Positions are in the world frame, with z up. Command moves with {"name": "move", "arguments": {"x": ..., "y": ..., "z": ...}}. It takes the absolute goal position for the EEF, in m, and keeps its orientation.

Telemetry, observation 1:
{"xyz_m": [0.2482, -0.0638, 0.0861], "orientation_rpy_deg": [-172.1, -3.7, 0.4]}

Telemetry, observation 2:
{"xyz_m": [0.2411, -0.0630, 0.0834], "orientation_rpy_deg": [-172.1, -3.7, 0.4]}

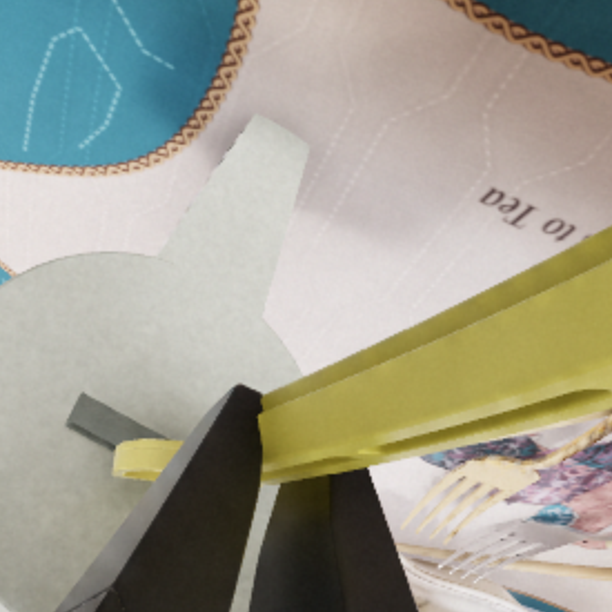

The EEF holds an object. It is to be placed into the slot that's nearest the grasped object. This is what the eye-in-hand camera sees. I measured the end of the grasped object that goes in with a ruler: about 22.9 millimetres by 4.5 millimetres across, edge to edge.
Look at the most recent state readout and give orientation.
[-172.1, -3.7, 0.4]

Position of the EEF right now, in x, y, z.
[0.2411, -0.0630, 0.0834]

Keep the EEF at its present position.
{"name": "move", "arguments": {"x": 0.2411, "y": -0.0630, "z": 0.0834}}

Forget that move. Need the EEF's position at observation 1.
[0.2482, -0.0638, 0.0861]
